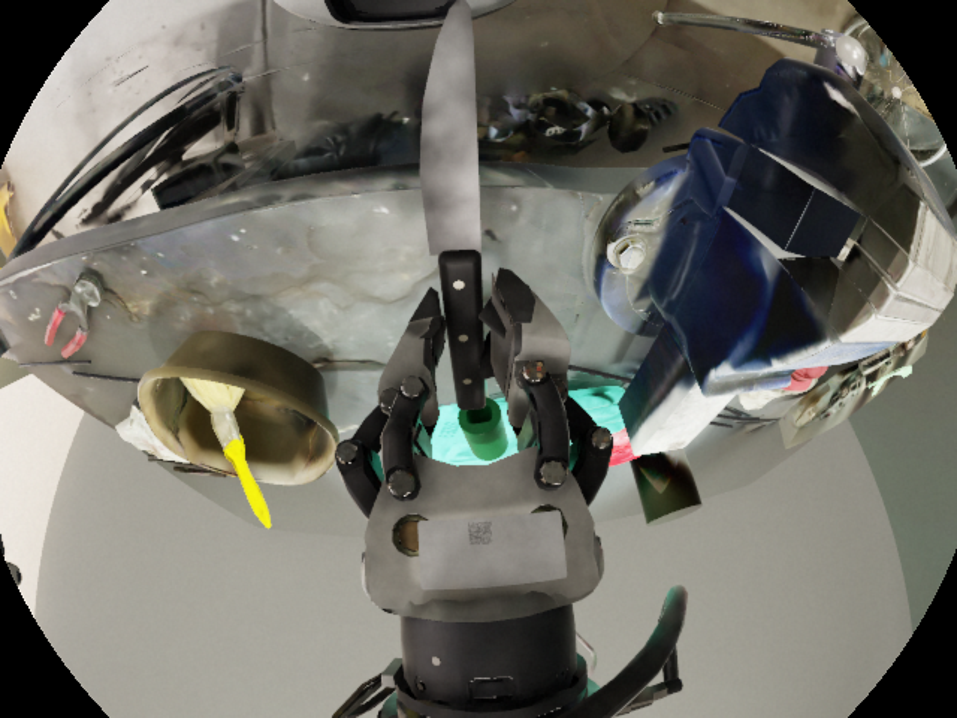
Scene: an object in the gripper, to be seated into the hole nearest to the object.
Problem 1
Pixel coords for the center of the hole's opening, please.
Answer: (479, 414)

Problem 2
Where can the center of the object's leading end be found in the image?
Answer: (471, 404)

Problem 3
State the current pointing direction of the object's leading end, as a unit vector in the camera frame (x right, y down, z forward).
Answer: [0.03, 0.66, 0.75]

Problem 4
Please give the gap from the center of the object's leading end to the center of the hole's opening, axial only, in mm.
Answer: 28

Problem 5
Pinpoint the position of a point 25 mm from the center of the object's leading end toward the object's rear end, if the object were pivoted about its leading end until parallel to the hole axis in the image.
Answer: (462, 380)

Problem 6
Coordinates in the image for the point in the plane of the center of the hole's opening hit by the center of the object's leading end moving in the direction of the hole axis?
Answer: (479, 425)

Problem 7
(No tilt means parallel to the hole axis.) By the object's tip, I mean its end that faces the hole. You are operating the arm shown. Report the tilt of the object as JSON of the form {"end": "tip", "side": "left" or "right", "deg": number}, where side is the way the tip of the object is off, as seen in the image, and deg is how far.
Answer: {"end": "tip", "side": "left", "deg": 8.6}

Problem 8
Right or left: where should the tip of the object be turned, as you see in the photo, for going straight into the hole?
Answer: right

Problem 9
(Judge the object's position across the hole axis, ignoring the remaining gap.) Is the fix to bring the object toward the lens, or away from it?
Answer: Away from the lens, 8 mm.
